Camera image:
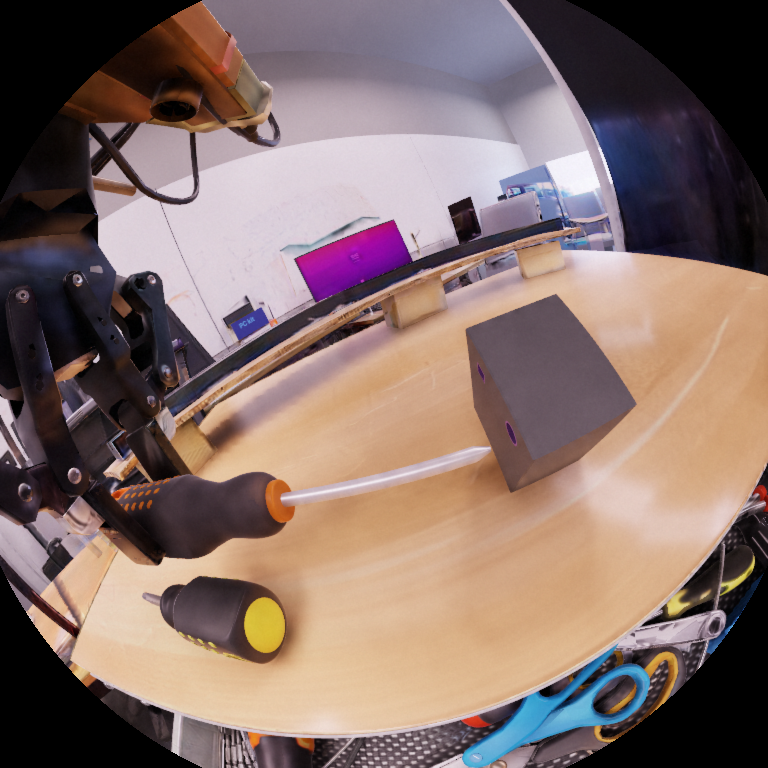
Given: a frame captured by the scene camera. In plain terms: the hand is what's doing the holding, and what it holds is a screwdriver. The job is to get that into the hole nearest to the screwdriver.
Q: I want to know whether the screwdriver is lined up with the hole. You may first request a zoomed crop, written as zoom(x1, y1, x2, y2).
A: zoom(390, 400, 540, 550)
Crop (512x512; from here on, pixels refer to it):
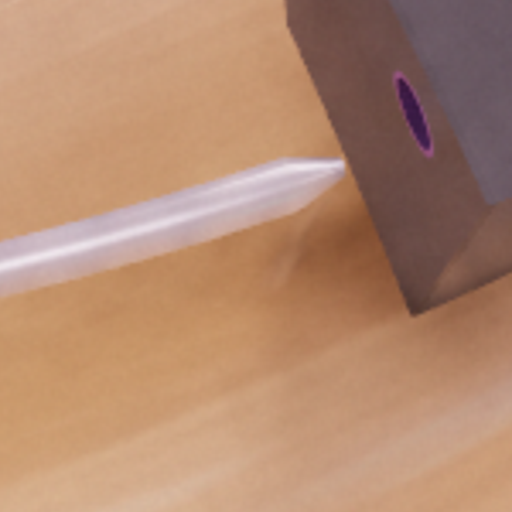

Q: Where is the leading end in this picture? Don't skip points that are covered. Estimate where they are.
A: [342, 166]

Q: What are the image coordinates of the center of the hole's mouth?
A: [413, 114]

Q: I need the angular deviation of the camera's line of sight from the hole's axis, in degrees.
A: 78°

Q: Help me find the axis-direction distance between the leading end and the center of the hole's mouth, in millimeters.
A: 7 mm

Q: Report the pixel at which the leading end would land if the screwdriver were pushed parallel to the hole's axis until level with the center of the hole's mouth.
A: [419, 133]

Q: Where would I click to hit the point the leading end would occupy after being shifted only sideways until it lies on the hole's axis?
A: [336, 147]

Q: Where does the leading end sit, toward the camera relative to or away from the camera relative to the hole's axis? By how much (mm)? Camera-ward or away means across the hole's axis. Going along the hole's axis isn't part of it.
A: Away, 1 mm

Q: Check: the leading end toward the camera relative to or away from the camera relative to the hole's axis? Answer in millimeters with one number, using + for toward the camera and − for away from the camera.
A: -1

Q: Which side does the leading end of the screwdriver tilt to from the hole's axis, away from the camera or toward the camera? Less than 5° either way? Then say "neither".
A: neither

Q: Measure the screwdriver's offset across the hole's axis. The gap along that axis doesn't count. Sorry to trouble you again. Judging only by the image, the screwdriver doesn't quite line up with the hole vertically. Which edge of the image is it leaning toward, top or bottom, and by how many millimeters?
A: Bottom, 2 mm

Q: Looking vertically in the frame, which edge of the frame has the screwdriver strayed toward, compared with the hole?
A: The bottom edge

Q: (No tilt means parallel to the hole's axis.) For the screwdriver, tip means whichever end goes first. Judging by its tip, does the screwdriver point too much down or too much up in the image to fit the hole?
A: down

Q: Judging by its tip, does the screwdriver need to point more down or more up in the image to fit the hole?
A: up
